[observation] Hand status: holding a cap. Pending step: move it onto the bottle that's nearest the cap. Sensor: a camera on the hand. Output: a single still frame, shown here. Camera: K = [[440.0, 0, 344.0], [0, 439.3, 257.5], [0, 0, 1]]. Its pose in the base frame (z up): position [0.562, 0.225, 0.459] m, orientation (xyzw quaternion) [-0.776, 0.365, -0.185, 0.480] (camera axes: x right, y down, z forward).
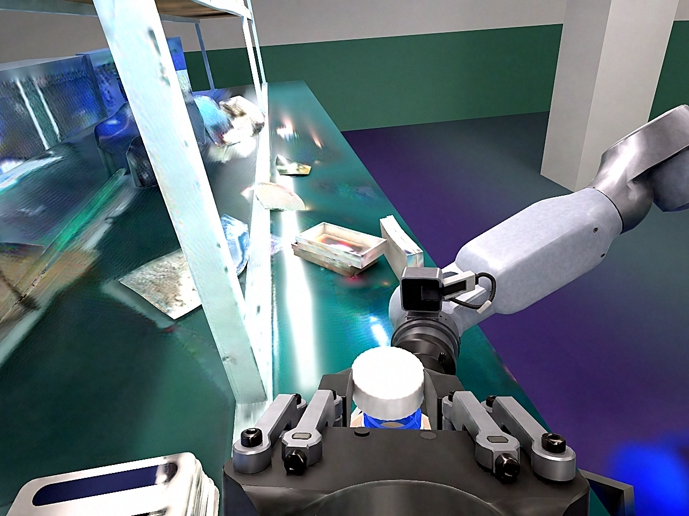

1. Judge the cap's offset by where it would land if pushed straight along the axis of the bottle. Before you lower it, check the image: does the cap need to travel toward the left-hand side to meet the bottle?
No

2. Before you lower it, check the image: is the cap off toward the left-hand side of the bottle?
Yes

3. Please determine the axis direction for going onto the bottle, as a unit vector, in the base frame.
[0.00, 0.00, -1.00]

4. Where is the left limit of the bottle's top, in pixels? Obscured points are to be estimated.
(364, 408)

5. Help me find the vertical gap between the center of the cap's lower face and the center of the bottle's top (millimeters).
21

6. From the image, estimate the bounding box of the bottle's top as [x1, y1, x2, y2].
[364, 388, 420, 431]

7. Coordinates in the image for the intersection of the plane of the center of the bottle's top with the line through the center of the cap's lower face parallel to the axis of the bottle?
(388, 421)

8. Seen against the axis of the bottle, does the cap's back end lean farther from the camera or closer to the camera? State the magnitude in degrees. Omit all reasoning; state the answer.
1° closer

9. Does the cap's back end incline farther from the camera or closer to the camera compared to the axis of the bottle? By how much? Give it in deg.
1° closer

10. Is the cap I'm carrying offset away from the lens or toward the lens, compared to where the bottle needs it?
It's offset toward the lens.

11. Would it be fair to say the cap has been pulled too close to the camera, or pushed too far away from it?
pulled

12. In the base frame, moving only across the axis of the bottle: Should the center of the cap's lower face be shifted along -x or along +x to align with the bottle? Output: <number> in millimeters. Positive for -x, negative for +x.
-8

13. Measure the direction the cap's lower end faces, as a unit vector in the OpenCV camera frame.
[0.04, 0.87, 0.48]

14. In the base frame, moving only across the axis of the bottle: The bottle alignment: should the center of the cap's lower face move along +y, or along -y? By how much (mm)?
3 mm +y

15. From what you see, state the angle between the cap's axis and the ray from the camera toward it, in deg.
44

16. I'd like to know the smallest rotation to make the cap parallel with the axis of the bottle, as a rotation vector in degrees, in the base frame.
[-2, 0, 0]

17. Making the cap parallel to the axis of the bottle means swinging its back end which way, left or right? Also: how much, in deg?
2° left

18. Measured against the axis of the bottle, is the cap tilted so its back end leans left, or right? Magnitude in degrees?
2° right

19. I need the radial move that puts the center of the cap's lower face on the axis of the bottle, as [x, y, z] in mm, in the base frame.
[8.3, 3.4, 0.0]

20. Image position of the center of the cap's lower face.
(387, 391)
